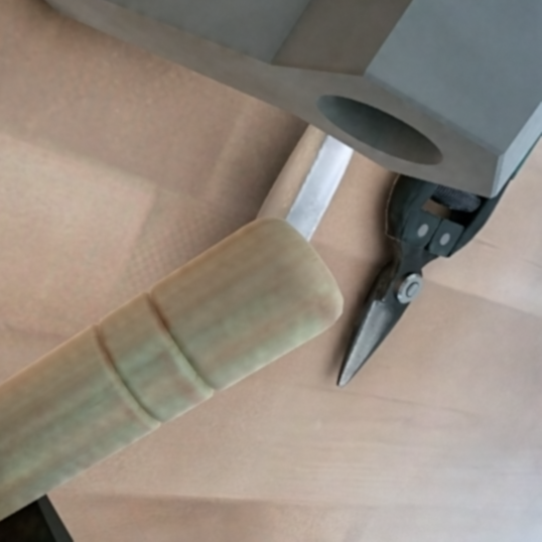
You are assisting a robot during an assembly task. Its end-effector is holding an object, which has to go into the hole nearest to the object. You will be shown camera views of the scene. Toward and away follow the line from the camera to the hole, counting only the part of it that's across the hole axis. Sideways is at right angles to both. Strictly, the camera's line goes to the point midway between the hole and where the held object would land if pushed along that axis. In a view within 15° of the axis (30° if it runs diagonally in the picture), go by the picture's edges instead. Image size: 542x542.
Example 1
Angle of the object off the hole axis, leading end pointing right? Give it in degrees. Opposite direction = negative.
23.7
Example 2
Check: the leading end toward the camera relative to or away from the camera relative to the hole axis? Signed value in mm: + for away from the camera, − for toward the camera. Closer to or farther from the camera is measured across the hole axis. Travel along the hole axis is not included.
-7.5
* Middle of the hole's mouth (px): (376, 130)
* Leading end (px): (316, 257)
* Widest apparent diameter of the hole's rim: 140 px
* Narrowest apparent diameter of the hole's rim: 38 px
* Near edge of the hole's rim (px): (387, 112)
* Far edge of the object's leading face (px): (312, 261)
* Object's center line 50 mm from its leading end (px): (15, 442)
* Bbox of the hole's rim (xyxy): [316, 94, 443, 165]
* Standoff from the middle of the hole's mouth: 19.8 mm
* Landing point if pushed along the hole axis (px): (406, 126)
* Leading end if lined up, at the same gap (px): (294, 249)
